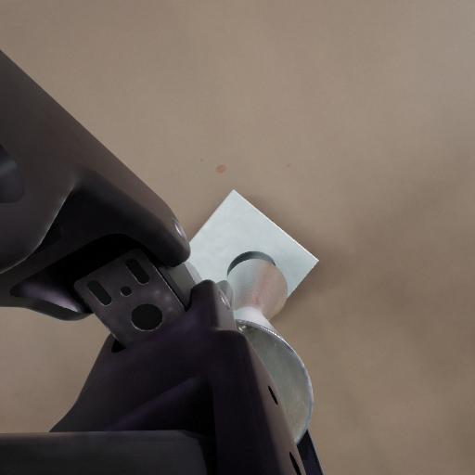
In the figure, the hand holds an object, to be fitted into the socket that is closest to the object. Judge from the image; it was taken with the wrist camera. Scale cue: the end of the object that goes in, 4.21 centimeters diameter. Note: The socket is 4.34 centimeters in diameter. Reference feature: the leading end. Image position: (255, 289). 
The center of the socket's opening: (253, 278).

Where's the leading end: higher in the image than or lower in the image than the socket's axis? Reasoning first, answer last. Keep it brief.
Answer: Leading end at (255, 289), socket at (253, 278)
Gap along the axis ≈ 35.1 mm
Pushed straight in, it lands at (253, 280)
Its miss has a component of 2.2 px down in the image
Scale that way ≈ 1.27 px/mm
Offset = 2.2 / 1.27 = 1.7 mm
=> lower

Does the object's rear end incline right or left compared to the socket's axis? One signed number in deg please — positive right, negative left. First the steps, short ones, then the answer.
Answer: Leading end at (255, 289)
50 mm back along its center line: (249, 316)
If it were straight, that would be at (261, 309)
The difference has a component of 12.2 px left
At about 1.96 px/mm, that's 12.2 / 1.96 = 6.2 mm
Its rear end leans asin(6.2 / 50) = 7° that way, so its leading end points right
=> -7

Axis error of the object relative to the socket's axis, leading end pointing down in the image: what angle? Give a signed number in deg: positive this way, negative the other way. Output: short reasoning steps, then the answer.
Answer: Leading end at (255, 289)
50 mm back along its center line: (249, 316)
If it were straight, that would be at (261, 309)
The difference has a component of 7.3 px down in the image
At about 1.95 px/mm, that's 7.3 / 1.95 = 3.7 mm
Its rear end leans asin(3.7 / 50) = 4° that way, so its leading end points up in the image
=> -4
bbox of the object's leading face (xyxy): [225, 259, 287, 320]
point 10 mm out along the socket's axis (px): (254, 280)
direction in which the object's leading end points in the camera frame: [0.12, -0.10, 0.99]
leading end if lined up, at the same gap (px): (256, 287)
